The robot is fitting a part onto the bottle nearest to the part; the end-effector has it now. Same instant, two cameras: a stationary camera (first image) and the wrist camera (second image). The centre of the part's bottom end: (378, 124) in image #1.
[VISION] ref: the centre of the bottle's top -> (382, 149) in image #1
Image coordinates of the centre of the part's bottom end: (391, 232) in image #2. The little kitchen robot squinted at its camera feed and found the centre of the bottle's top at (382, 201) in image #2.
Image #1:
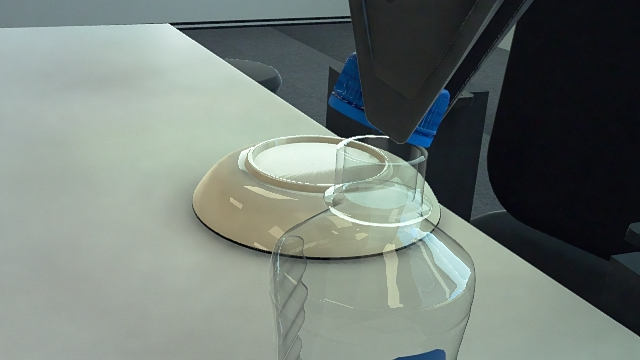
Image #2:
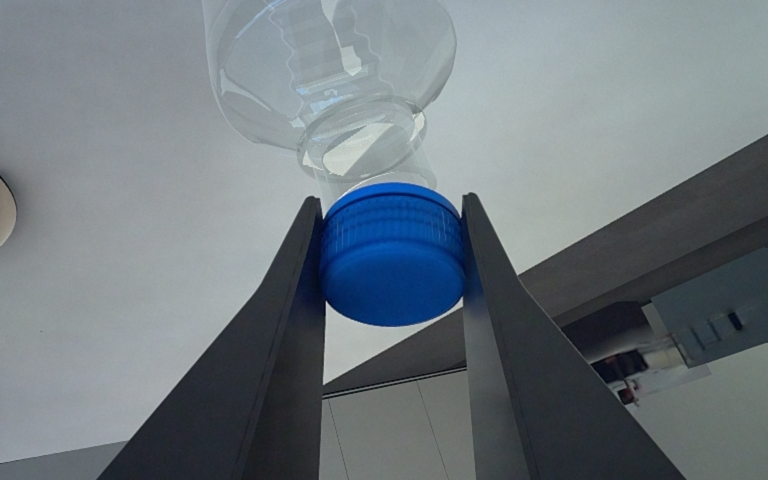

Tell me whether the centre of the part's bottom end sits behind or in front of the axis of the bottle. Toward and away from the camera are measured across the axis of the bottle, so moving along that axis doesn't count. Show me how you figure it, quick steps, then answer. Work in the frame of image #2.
Image #2: leading end at (391, 232), bottle at (382, 201)
Image #1: leading end at (378, 124), bottle at (382, 149)
Let g be the gap along the axis, d the offset away from image #2's camera, and s the offset to the right in image #2
s ≈ -0.4 mm
In image #2 it looks 7.3 mm out along the axis: 0.89 g + 0.46 d = 7.3
In image #1 it looks -1.8 mm across the axis (right is positive): -0.99 d - 0.12 s = -1.8
Solving: g = 7.2 mm, d = 1.9 mm
So: behind

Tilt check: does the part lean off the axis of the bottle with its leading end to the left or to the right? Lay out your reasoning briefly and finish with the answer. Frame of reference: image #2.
Leading end at (391, 232)
10 mm back along its center line: (393, 267)
If it were straight, that would be at (405, 271)
The difference has a component of 10.1 px to the left
At about 4.57 px/mm, that's 10.1 / 4.57 = 2.2 mm
Its rear end leans asin(2.2 / 10) = 13° that way, so its leading end points to the right
So: right

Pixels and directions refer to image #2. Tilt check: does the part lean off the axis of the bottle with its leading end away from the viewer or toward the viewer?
away
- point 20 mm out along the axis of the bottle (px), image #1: (388, 82)
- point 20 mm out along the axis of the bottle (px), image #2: (409, 279)
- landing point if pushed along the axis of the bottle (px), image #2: (382, 205)
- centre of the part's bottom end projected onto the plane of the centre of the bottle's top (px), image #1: (376, 148)

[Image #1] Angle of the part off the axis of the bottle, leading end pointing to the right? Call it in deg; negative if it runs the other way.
-19

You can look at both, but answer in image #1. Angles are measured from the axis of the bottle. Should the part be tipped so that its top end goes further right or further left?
left

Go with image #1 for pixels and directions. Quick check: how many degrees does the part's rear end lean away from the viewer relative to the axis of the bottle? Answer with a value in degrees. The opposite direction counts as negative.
11

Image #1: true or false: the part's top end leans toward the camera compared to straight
false

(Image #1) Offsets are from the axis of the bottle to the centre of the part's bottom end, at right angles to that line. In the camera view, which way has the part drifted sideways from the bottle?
To the left

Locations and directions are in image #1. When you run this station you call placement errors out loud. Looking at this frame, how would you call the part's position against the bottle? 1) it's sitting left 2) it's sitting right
1
